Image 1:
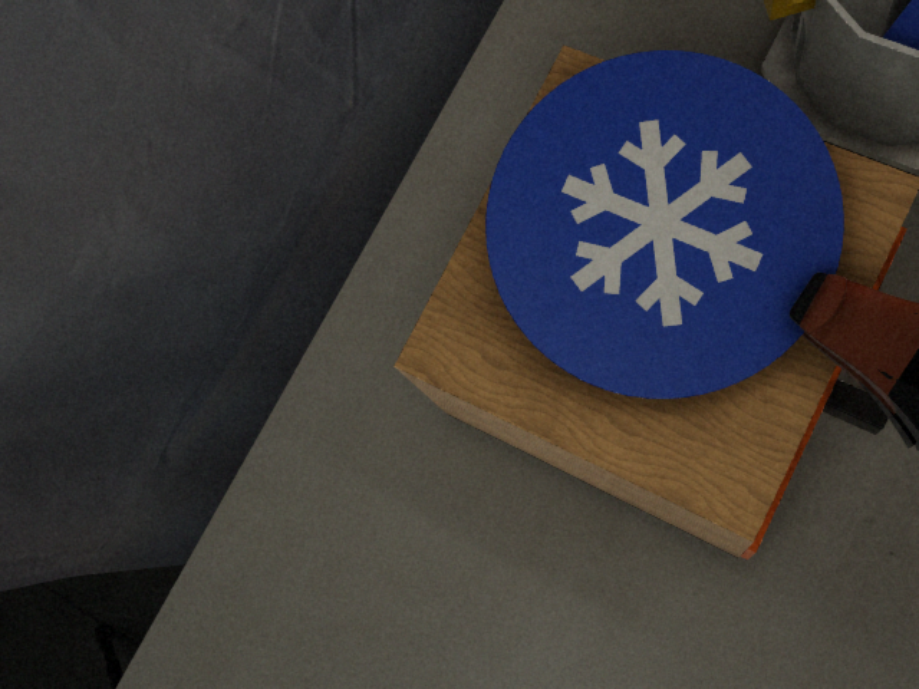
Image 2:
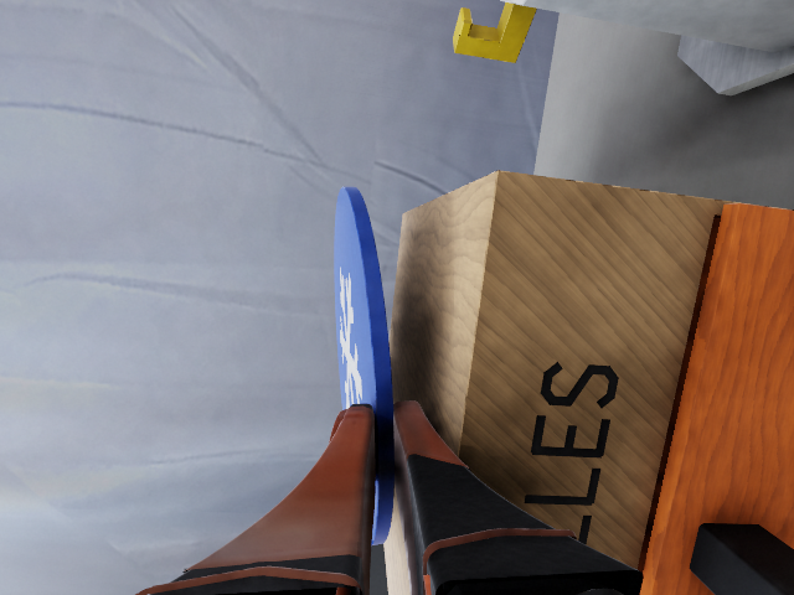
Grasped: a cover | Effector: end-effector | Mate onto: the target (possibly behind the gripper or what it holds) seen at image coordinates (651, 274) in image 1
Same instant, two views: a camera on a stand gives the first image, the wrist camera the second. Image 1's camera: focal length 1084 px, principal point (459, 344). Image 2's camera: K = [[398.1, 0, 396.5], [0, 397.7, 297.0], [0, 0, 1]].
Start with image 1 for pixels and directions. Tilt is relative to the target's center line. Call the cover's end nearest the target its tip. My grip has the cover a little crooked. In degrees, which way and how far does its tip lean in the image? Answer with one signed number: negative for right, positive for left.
2°
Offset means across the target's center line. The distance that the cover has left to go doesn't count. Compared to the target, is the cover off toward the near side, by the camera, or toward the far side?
Toward the far side, 15 mm.
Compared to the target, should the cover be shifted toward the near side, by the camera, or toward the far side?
Toward the near side, 15 mm.
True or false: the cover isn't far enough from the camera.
False
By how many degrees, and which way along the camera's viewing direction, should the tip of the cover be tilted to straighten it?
10° toward the camera
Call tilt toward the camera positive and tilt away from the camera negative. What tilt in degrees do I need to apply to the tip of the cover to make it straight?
+10°
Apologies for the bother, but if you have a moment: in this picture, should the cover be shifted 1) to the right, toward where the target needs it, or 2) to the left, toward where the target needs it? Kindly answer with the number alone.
2
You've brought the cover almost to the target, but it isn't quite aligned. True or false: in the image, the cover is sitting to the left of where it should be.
False
